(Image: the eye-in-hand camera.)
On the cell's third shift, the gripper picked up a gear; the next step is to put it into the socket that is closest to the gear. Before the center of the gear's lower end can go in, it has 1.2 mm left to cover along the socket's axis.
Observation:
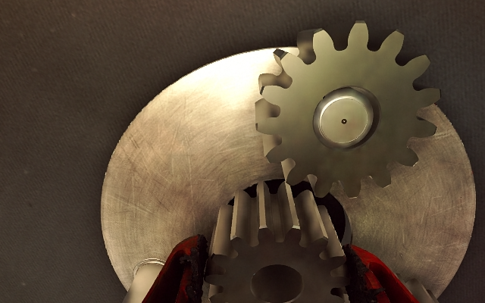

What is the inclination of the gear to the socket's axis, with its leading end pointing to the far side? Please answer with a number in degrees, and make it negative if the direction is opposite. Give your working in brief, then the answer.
If it were straight, the gear would be seen about 36° from end-on
It's seen about 38° from end-on
Its rear end leans 38 - 36 = 2° to the far side, so its leading end points to the near side
Answer: -2
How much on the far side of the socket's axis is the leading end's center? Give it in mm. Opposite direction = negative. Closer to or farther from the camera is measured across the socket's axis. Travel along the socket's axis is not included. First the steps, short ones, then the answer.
Leading end at (272, 231), socket at (282, 240)
Gap along the axis ≈ 1.2 mm
Pushed straight in, it lands at (271, 229)
Its miss has a component of 12.1 px to the near side
Scale that way ≈ 2.24 px/mm
Offset = 12.1 / 2.24 = 5.4 mm
Answer: -5.4
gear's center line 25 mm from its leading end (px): (277, 285)
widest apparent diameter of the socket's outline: 136 px
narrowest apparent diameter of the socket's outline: 111 px
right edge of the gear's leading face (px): (330, 225)
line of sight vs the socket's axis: 37 deg
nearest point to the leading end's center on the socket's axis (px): (283, 242)
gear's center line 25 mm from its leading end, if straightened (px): (277, 283)
